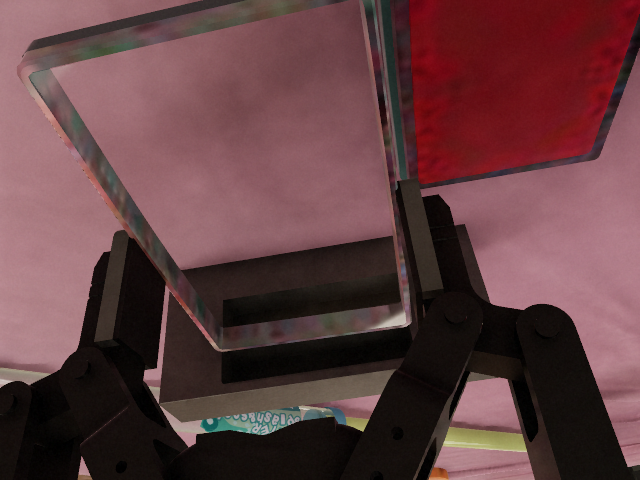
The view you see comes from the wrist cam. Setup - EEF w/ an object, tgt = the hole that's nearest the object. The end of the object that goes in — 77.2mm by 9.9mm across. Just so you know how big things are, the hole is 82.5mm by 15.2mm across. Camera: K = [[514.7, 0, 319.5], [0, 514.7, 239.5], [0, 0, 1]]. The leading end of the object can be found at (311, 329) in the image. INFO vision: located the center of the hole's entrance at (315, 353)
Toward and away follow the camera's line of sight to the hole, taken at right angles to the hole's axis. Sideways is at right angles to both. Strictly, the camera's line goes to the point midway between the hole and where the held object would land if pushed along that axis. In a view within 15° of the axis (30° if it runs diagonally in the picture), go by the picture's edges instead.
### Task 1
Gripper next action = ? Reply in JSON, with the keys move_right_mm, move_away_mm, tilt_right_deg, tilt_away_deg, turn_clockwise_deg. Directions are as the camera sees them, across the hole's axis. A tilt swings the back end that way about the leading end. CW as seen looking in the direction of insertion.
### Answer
{"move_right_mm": -2.1, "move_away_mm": 0.4, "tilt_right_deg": -1, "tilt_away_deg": -5, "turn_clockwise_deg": -1}
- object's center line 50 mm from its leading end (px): (285, 249)
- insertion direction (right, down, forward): [0.15, 0.57, 0.80]
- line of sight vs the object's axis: 32 deg
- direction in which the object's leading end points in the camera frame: [0.16, 0.64, 0.75]
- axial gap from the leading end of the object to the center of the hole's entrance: 22.1 mm
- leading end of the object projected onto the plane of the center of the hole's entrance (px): (320, 352)
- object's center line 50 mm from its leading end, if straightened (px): (285, 260)
